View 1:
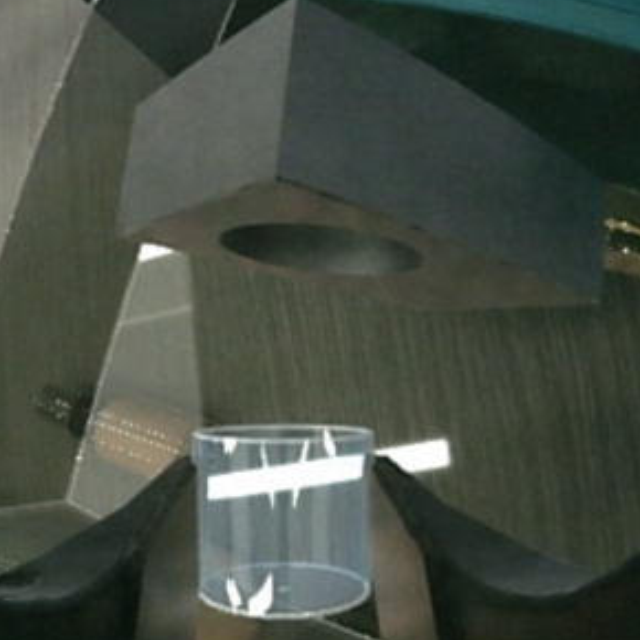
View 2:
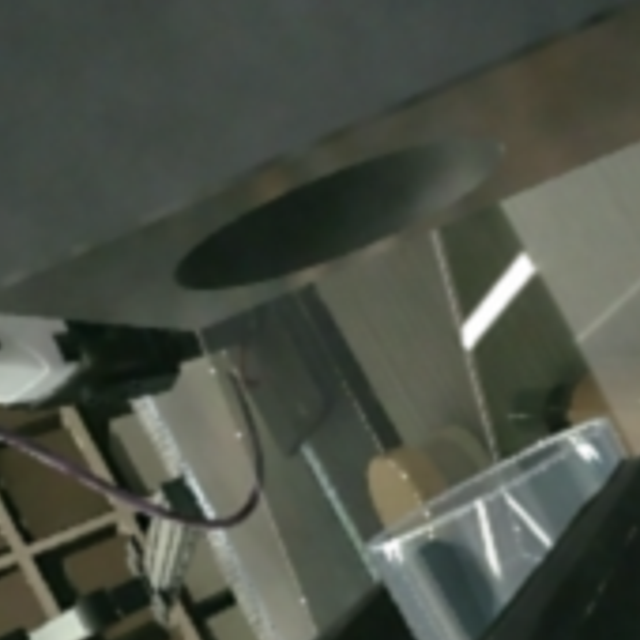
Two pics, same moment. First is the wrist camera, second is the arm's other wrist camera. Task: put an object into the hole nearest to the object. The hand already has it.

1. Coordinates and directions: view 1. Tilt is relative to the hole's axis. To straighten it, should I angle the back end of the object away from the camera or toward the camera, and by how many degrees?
Toward the camera, 1.7 degrees
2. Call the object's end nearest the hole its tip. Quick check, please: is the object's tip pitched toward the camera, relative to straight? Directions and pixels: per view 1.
Yes
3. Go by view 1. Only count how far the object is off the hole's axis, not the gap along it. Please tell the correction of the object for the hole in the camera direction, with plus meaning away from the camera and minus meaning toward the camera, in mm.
-10.4 mm
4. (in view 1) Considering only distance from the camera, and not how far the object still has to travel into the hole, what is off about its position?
It is too far from the camera
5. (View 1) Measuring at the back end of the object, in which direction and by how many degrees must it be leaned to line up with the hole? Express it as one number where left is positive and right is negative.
+6.7°
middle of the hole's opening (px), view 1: (321, 252)
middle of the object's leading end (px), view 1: (282, 431)
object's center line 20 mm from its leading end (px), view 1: (283, 523)
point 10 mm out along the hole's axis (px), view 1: (316, 301)
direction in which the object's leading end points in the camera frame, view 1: [0.00, -1.00, 0.01]
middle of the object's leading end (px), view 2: (484, 481)
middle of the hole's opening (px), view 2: (343, 221)
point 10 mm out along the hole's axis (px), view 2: (376, 301)
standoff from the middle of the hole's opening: 36.8 mm
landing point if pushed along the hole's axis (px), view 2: (380, 225)
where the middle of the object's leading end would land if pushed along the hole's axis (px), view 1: (301, 260)
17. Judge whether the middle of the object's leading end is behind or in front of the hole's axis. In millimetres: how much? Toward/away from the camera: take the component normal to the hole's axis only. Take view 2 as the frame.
behind, 10.3 mm
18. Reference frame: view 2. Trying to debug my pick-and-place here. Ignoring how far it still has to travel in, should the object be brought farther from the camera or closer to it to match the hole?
Closer
